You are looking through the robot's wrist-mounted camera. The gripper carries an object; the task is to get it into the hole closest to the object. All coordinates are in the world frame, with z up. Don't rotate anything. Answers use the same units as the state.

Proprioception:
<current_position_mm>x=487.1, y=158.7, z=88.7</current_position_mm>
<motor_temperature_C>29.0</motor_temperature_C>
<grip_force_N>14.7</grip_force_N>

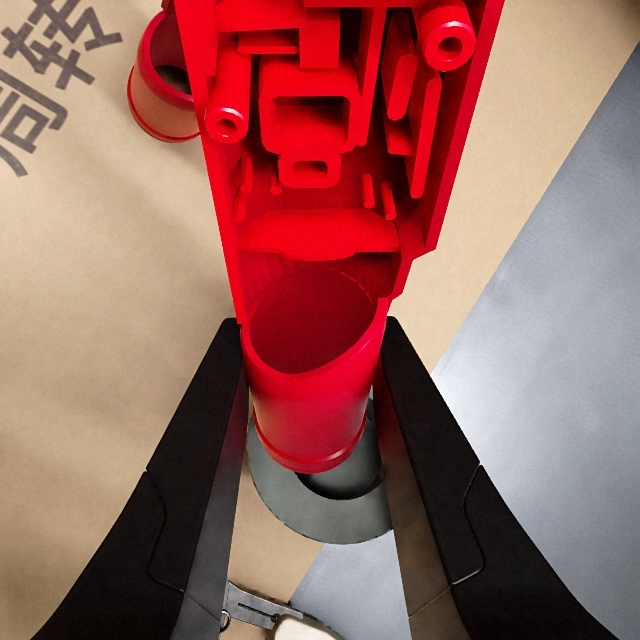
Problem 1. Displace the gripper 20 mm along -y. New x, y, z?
x=487.1, y=138.7, z=88.7

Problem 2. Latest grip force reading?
14.7 N
